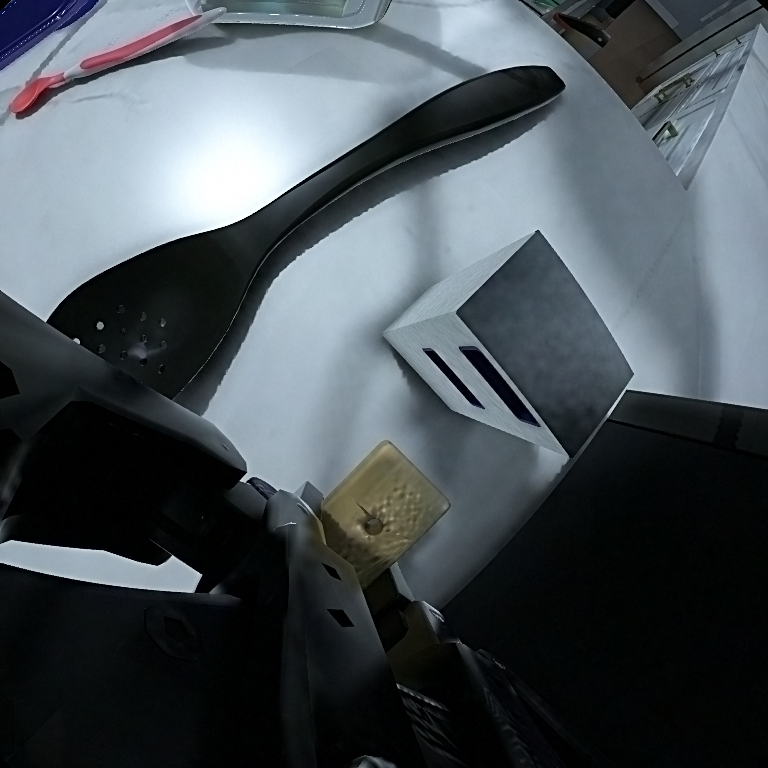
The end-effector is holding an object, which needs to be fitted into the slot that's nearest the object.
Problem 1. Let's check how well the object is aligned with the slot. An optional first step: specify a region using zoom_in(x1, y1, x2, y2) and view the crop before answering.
zoom_in(360, 300, 630, 570)
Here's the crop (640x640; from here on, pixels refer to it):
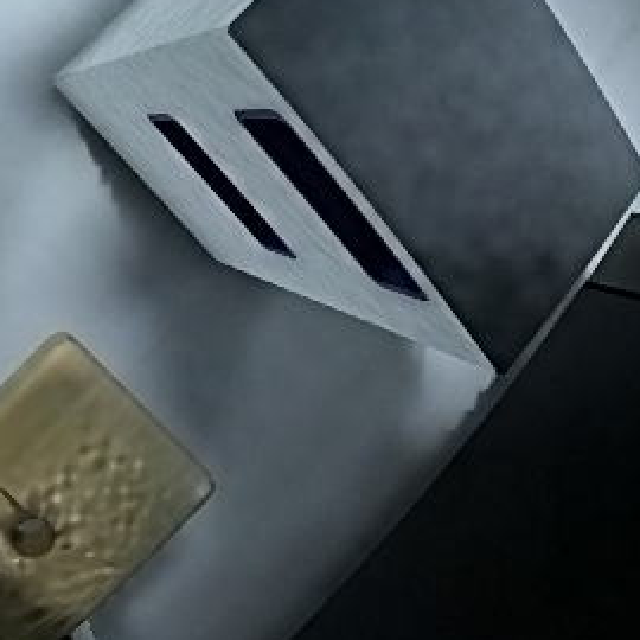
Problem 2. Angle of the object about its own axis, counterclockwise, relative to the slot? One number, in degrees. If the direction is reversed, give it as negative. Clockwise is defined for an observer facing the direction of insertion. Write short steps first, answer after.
Across its leading end, its midline runs from [65, 328] to [213, 473]
Matched to the slot, that would run from [67, 330] to [208, 468]
So it's rolled about 9° counterclockwise
=> +9
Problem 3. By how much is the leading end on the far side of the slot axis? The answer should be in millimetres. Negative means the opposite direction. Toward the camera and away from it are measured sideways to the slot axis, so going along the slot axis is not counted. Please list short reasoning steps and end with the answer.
Leading end at [141, 403], slot at [332, 206]
Gap along the axis ≈ 30.5 mm
Pushed straight in, it lands at [323, 213]
Its miss has a component of 11.9 px to the far side
Scale that way ≈ 2.45 px/mm
Offset = 11.9 / 2.45 = 4.9 mm
=> +4.9
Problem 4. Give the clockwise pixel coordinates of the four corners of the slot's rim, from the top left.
[238, 119], [282, 118], [424, 295], [372, 278]
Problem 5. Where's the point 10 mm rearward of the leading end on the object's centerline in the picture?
[79, 465]
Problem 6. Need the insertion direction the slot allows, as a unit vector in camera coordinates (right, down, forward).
[0.71, -0.70, 0.08]
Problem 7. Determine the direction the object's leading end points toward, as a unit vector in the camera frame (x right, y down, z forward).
[0.71, -0.70, 0.09]
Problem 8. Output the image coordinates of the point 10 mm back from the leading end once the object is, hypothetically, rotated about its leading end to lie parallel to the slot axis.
[79, 464]
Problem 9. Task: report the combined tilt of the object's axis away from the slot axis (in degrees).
1°
